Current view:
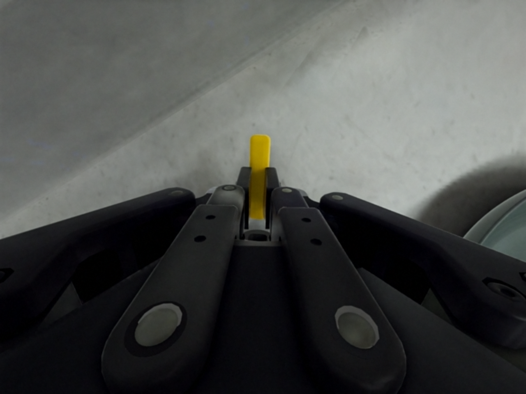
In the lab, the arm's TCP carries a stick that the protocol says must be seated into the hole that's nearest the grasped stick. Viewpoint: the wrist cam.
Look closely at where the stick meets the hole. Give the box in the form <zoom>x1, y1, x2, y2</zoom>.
<zoom>180, 120, 310, 250</zoom>
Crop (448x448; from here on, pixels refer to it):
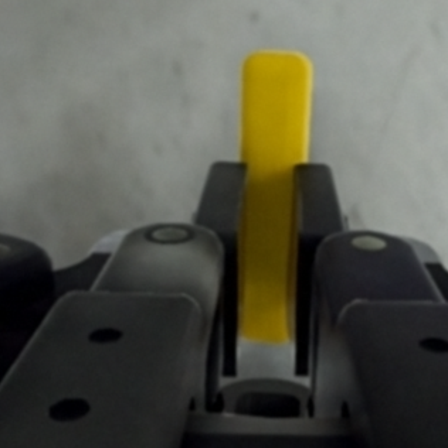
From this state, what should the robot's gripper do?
Twist the stick 8° counterclockwise, as seen from its back end. Then slide it straight in.
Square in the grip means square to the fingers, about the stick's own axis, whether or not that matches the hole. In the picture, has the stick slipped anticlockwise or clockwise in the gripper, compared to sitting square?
clockwise
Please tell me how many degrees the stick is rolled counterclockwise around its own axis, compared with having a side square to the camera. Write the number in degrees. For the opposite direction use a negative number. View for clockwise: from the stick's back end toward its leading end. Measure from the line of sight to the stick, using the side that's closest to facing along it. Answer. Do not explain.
-12
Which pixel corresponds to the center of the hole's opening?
(267, 410)
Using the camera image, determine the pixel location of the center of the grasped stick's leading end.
(267, 334)
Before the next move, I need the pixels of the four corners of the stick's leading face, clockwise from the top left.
(249, 320), (298, 327), (288, 350), (235, 343)
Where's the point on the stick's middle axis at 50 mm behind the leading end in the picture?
(277, 68)
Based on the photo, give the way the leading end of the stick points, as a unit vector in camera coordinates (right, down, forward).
[-0.04, 0.94, 0.34]
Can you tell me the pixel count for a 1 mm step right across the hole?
4.9
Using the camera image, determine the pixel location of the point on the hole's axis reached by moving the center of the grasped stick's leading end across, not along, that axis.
(269, 335)
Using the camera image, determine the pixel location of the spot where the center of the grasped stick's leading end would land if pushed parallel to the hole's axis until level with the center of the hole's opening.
(265, 409)
